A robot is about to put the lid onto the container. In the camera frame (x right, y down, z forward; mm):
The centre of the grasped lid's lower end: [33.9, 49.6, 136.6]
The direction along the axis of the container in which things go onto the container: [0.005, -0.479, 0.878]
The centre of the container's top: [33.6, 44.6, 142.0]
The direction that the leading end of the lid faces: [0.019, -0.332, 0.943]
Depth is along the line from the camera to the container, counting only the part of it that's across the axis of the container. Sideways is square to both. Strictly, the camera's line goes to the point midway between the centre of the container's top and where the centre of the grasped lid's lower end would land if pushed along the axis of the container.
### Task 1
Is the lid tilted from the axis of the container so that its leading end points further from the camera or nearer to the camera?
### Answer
Further
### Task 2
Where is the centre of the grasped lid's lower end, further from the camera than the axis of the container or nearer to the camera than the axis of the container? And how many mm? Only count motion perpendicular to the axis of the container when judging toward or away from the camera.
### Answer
Further, 1.8 mm
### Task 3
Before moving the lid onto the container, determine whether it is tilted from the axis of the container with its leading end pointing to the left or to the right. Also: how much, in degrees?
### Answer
Left, 2°
